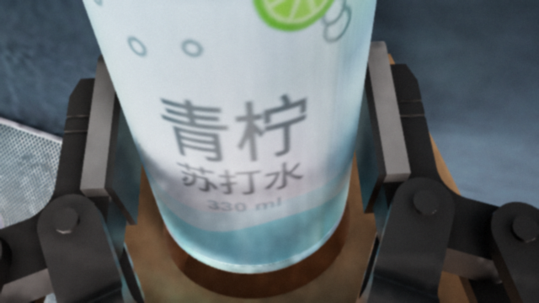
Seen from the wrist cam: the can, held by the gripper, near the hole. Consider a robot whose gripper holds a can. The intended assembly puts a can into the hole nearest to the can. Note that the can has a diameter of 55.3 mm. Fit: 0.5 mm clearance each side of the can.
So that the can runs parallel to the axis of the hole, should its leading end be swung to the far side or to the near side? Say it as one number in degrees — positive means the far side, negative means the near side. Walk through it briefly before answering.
If it were straight, the can would be seen about 40° from end-on
It's seen about 34° from end-on
Its back end leans 40 - 34 = 6° to the near side, so its leading end points to the far side
Answer: -6
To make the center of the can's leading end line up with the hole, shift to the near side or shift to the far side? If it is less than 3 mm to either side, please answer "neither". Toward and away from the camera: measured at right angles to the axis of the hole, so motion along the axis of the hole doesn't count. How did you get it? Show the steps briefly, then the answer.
Leading end at (253,191), hole at (256,213)
Gap along the axis ≈ 6.0 mm
Pushed straight in, it lands at (255,204)
Its miss has a component of 9.6 px to the far side
Scale that way ≈ 2.6 px/mm
Offset = 9.6 / 2.6 = 3.7 mm
Answer: Near side
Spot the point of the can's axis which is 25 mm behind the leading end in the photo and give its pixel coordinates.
(248,138)
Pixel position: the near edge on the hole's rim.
(267,297)
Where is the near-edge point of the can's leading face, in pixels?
(264,275)
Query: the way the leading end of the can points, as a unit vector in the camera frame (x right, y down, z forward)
[0.03, 0.62, 0.78]
